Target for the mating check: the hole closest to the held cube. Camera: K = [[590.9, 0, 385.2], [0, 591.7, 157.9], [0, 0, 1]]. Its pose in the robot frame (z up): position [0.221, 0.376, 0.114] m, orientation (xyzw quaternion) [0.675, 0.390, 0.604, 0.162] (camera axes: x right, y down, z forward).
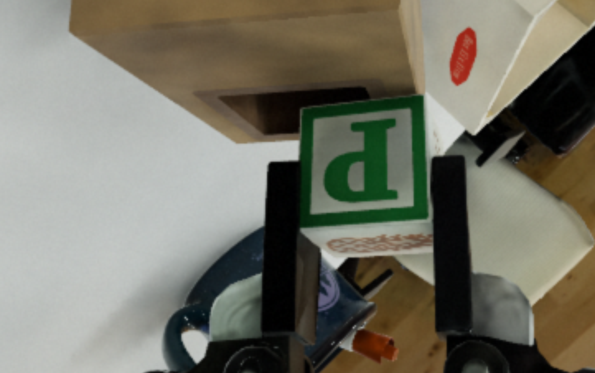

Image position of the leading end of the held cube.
x=376, y=125
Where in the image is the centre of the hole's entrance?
x=308, y=113
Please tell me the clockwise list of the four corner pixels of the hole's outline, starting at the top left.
x=215, y=96, x=364, y=86, x=384, y=127, x=264, y=135
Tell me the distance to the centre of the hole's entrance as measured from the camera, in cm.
14.6 cm
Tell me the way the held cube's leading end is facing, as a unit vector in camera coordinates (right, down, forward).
[-0.01, -0.93, 0.37]
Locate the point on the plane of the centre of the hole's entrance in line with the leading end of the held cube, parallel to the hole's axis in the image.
x=376, y=114
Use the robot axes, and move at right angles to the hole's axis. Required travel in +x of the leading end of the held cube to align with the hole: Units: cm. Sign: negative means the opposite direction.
-0.17
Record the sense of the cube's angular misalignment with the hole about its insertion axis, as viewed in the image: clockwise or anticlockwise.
anticlockwise
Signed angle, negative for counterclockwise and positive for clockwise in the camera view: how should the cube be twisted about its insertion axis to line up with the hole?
6°
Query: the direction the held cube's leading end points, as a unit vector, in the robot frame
[0.04, 0.68, -0.73]
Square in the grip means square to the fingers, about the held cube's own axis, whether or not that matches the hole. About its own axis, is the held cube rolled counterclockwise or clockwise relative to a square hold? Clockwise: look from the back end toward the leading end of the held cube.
Counterclockwise
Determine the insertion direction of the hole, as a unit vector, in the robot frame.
[-0.11, 0.66, -0.74]
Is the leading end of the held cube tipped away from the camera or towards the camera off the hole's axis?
Away
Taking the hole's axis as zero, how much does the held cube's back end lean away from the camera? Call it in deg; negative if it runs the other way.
-8
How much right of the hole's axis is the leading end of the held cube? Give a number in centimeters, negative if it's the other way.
+1.67
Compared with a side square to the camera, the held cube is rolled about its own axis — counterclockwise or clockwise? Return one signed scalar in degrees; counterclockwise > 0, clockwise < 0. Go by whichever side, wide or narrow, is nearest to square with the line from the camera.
+13
